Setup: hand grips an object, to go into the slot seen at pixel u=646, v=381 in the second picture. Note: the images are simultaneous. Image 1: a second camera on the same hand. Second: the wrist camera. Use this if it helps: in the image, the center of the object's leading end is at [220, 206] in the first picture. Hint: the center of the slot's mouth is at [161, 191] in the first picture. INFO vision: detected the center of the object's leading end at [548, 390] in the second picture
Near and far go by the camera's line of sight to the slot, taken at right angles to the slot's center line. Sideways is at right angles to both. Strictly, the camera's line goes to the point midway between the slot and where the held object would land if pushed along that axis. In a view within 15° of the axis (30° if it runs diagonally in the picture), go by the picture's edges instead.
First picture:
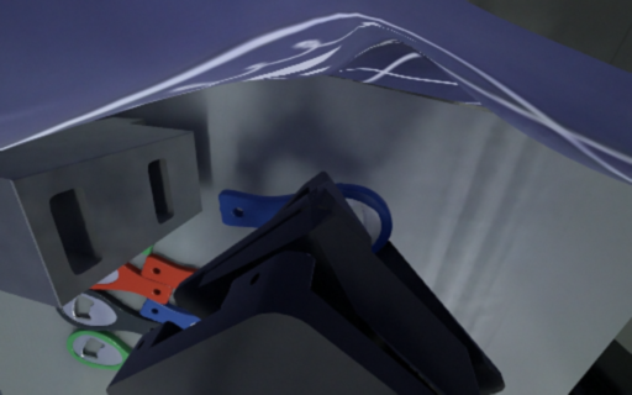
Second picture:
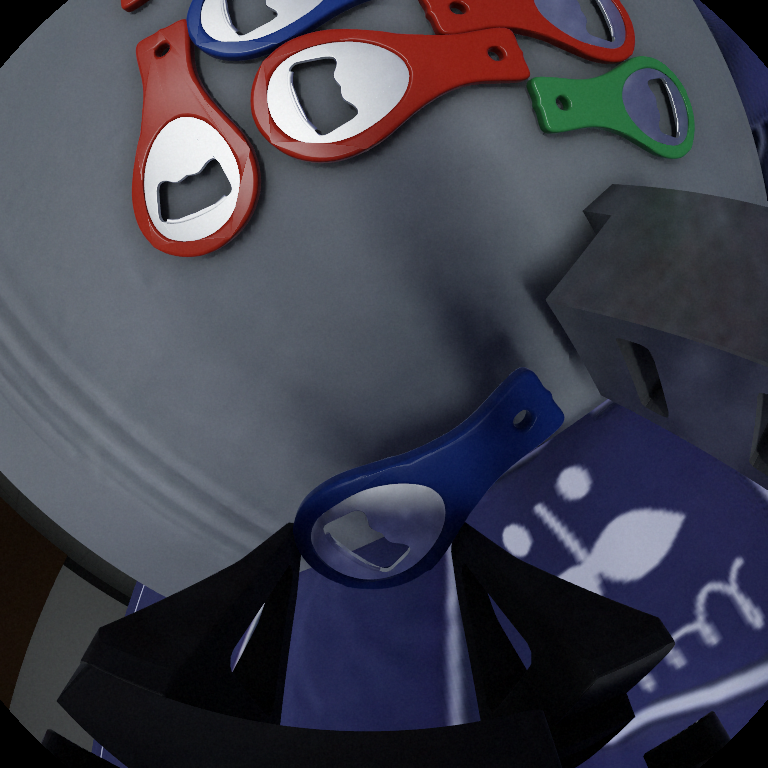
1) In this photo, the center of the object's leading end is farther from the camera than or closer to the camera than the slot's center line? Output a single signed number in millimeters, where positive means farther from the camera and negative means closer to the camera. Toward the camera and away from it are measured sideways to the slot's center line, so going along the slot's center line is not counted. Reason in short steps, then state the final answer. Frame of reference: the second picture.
The second picture: leading end at [548, 390], slot at [646, 381]
The first picture: leading end at [220, 206], slot at [161, 191]
Let g be the gap along the axis, d the offset away from the second picture's camera, and s the offset to the right in the second picture
s ≈ -21.6 mm
In the second picture it looks 18.9 mm out along the axis: 0.91 g + 0.41 d + 0.05 s = 18.9
In the first picture it looks 2.7 mm across the axis (down is positive): -0.98 d - 0.18 s = 2.7
Solving: g = 21.4 mm, d = 1.2 mm
Answer: 1.2

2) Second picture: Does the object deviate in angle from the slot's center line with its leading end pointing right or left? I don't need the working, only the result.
right

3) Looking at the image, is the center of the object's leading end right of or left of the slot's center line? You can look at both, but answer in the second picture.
left

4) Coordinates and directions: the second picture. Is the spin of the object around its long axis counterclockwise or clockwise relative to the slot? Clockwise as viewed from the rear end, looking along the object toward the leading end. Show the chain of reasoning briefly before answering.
Across its leading end, its midline runs from [529, 364] to [564, 413]
Matched to the slot, that would run from [532, 366] to [561, 411]
So it's rolled about 11° counterclockwise
Answer: counterclockwise

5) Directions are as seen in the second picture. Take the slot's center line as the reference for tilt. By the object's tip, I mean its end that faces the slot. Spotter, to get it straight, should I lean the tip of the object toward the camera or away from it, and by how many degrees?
Away from the camera, 3°
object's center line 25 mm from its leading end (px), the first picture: [263, 213]
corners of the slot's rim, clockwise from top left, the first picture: [146, 163], [165, 156], [174, 215], [158, 226]
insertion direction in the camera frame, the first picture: [-0.97, -0.15, 0.21]
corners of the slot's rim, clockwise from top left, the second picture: [614, 336], [650, 347], [670, 420], [642, 405]
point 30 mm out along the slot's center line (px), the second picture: [585, 463]
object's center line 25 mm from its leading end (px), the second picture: [484, 448]
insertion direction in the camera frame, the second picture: [0.67, -0.74, -0.07]
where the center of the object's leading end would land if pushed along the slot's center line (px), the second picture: [590, 337]
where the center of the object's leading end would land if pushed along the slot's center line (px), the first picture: [187, 201]
